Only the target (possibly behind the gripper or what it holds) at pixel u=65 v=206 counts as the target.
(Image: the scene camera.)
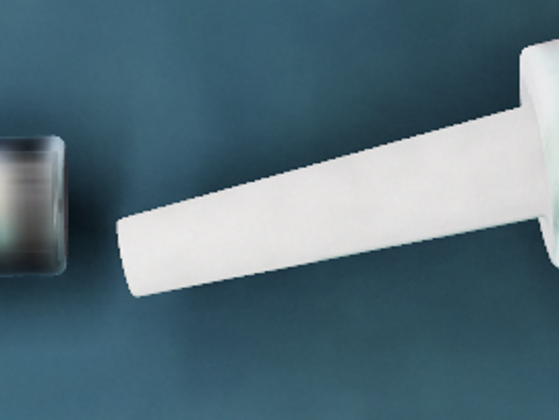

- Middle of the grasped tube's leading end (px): [126, 258]
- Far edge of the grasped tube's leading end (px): [131, 256]
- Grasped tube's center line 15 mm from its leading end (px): [321, 212]
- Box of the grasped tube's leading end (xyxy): [116, 219, 135, 297]
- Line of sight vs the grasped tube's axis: 83 degrees
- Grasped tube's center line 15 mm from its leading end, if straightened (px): [323, 255]
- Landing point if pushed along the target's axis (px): [61, 259]
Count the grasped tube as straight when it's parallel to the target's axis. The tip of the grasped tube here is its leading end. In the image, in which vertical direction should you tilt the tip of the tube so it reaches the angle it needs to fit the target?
Up
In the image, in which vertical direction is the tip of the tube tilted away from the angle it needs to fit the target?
Down
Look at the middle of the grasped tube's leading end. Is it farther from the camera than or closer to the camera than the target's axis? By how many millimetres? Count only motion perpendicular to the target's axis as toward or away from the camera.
Hard to tell from this view: probably between 18 mm closer and 0 mm. A closer look or another angle would help.
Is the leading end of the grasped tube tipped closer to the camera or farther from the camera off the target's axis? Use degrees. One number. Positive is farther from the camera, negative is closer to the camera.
7
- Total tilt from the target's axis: 14 degrees
